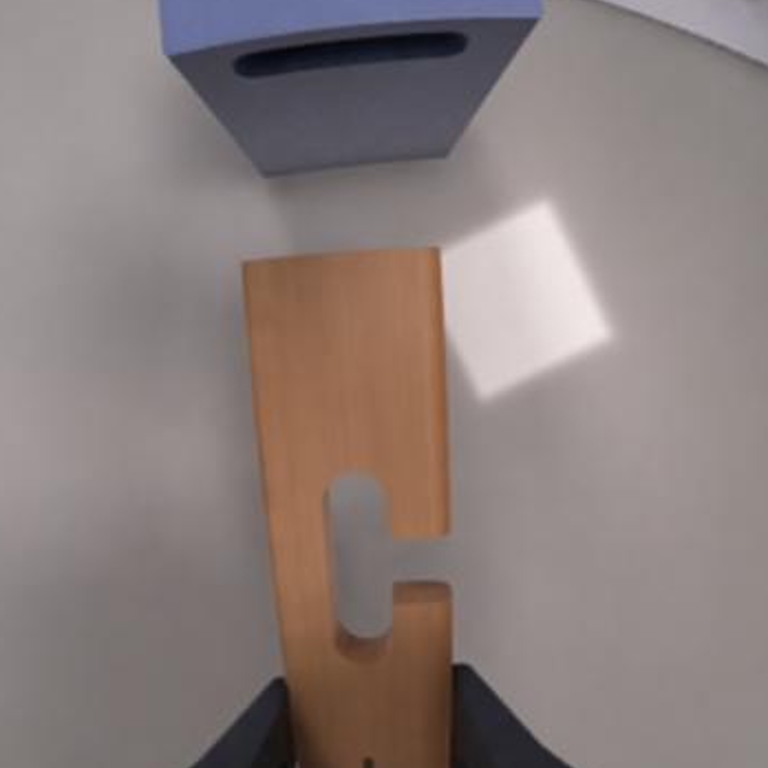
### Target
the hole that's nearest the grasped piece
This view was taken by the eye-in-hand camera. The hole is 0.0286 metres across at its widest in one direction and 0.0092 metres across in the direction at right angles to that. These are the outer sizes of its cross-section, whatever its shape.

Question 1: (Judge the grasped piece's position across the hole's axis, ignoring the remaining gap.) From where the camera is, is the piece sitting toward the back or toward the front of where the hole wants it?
back
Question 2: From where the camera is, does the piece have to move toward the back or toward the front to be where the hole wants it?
front
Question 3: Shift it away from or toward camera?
Toward
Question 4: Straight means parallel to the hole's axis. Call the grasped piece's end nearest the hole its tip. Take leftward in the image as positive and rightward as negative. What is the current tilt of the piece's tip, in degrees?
-3.2°
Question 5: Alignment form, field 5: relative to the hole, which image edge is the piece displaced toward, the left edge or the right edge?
Left edge
